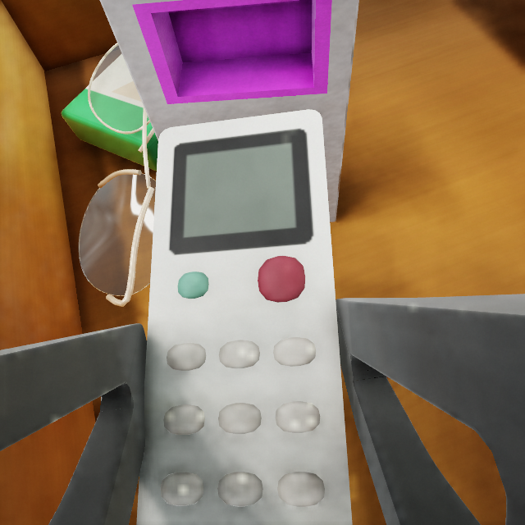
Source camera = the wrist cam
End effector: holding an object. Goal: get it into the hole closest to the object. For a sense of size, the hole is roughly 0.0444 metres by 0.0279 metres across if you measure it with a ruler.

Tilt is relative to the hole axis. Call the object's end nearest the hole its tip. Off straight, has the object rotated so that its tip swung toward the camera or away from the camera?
Toward the camera
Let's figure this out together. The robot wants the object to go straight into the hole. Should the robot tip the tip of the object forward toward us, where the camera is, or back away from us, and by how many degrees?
Back away from us, 9 degrees.
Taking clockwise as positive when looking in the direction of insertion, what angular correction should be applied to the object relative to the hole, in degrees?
5°
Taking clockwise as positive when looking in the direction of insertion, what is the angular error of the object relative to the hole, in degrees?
-5°
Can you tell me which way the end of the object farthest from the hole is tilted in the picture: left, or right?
Right
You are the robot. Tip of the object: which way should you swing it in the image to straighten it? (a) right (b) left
a
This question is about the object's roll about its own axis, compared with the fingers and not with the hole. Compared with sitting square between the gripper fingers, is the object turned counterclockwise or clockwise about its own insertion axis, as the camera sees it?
Counterclockwise
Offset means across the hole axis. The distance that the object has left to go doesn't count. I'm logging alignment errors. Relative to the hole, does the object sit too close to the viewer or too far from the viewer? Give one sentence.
It sits too far from the viewer.
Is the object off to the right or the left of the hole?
It's off to the right.
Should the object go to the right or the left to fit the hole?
It should go to the left.
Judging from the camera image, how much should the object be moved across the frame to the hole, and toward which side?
3.4 mm toward the left
